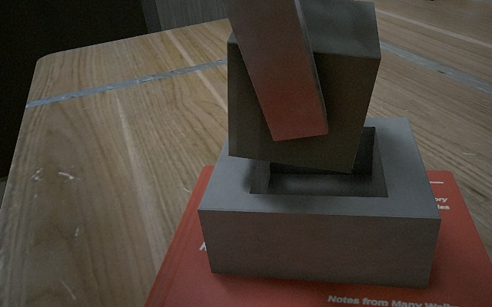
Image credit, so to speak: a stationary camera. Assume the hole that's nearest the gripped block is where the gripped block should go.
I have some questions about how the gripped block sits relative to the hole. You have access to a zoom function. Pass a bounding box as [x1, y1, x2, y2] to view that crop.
[190, 0, 490, 300]
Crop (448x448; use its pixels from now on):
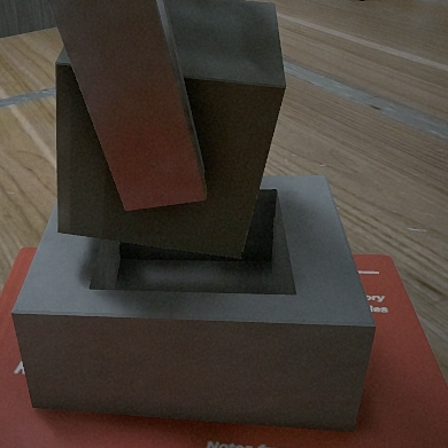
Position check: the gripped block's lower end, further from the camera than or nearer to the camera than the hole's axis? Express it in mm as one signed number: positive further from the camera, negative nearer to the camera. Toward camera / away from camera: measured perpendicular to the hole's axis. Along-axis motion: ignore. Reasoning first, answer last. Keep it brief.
Lower end at [156, 191], hole at [191, 234]
Gap along the axis ≈ 13.9 mm
Pushed straight in, it lands at [158, 227]
Its miss has a component of 8.2 px further from the camera
Scale that way ≈ 1.66 px/mm
Offset = 8.2 / 1.66 = 4.9 mm
=> +4.9
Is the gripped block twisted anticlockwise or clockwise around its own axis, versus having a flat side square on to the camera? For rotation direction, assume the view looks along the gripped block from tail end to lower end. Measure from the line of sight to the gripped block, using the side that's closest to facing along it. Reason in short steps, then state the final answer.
Across its lower end, its midline runs from [75, 181] to [240, 202]
Square to the camera, that would run from [75, 182] to [240, 201]
So it's rolled about 2° clockwise
=> clockwise
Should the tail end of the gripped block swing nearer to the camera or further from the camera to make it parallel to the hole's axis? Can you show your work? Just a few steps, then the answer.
If it were straight, the gripped block would be seen about 60° from end-on
It's seen about 54° from end-on
Its tail end leans 60 - 54 = 6° nearer to the camera, so its lower end points further from the camera
=> further
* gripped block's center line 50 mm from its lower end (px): [174, 44]
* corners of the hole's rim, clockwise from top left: [114, 190], [277, 189], [296, 295], [88, 289]
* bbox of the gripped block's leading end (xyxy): [57, 138, 241, 259]
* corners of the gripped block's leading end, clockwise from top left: [90, 138], [240, 156], [241, 259], [57, 233]
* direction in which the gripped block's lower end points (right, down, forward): [-0.02, 0.76, 0.65]
